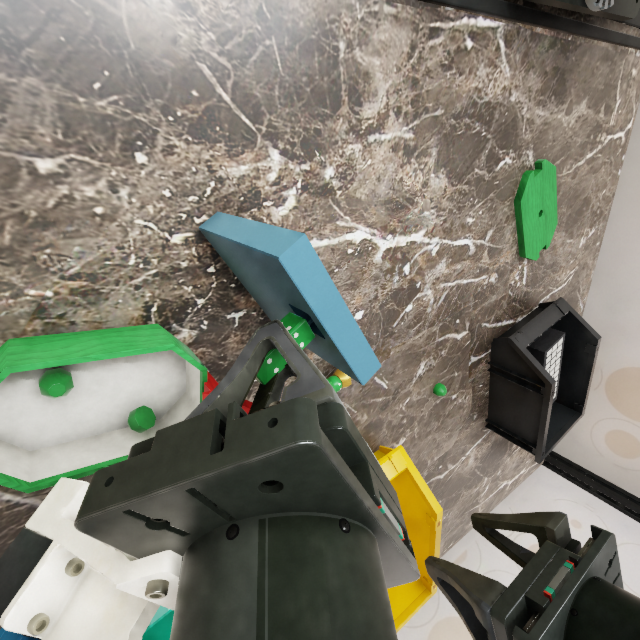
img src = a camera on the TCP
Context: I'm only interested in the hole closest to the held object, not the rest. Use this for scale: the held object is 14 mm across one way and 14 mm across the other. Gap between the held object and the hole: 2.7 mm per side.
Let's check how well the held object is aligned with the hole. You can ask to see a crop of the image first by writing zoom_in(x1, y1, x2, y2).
zoom_in(240, 290, 340, 390)
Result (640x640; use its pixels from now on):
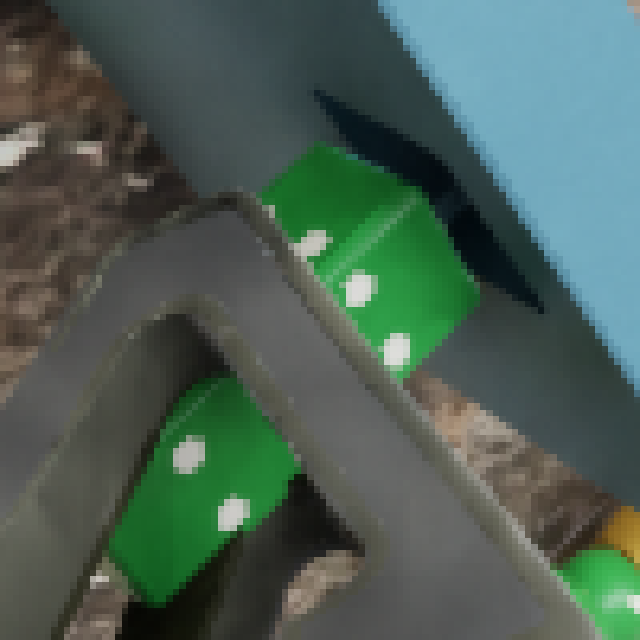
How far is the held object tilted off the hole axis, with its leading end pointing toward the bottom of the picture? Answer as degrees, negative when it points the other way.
1
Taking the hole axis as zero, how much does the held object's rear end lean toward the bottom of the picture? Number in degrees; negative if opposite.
-1
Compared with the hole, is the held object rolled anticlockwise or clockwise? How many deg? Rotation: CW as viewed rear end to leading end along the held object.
1 degree clockwise
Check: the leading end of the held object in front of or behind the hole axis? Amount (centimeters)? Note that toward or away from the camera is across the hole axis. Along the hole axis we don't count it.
Hard to tell from this view: probably between 0.20 cm in front and 0.80 cm behind. I'd look again from closer, or from another side.
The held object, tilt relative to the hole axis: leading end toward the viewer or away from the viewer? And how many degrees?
6 degrees away
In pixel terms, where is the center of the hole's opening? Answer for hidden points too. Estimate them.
(427, 200)
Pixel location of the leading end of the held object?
(403, 216)
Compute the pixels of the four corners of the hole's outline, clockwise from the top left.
(304, 82), (440, 155), (553, 320), (416, 239)
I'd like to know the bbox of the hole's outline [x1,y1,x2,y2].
[304, 82, 553, 320]
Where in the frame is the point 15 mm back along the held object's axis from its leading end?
(271, 344)
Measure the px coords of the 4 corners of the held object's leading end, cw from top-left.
(315, 131), (421, 179), (492, 302), (386, 250)
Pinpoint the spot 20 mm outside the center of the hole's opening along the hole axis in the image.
(246, 379)
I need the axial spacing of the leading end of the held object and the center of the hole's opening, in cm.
0.16
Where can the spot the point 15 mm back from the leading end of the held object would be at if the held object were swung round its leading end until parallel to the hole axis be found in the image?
(270, 348)
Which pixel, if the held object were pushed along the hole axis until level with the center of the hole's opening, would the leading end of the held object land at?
(417, 202)
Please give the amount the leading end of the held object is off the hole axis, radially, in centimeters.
0.32
